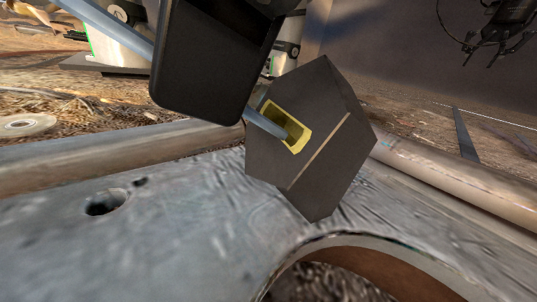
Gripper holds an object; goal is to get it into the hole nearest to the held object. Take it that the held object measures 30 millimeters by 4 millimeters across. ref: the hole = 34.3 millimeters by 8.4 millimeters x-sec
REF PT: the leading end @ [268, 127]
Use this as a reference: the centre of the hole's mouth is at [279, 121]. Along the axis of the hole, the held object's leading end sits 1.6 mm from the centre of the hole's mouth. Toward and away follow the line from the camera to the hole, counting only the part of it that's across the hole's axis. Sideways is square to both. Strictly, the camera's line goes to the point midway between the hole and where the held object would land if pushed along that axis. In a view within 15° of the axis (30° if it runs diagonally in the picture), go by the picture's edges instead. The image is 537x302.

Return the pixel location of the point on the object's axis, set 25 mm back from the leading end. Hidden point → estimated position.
[220, 96]
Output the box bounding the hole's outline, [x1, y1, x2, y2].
[261, 101, 305, 148]
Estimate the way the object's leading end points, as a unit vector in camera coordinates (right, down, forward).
[0.71, 0.35, 0.60]
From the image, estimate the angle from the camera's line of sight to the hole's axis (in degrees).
56
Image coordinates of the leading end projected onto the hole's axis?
[276, 119]
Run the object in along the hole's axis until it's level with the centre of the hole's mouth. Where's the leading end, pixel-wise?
[270, 128]
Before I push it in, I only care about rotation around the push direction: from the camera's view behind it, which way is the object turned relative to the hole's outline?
Counterclockwise
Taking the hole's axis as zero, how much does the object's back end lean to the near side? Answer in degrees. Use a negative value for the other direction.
1
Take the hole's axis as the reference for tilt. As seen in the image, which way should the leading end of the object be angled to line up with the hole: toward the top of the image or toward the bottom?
top
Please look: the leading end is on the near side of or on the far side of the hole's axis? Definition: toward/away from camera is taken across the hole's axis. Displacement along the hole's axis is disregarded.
far side
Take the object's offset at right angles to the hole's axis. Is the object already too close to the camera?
No
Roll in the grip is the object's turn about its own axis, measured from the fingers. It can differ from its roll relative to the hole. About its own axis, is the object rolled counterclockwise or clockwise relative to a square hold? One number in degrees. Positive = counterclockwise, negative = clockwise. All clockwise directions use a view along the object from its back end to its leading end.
18
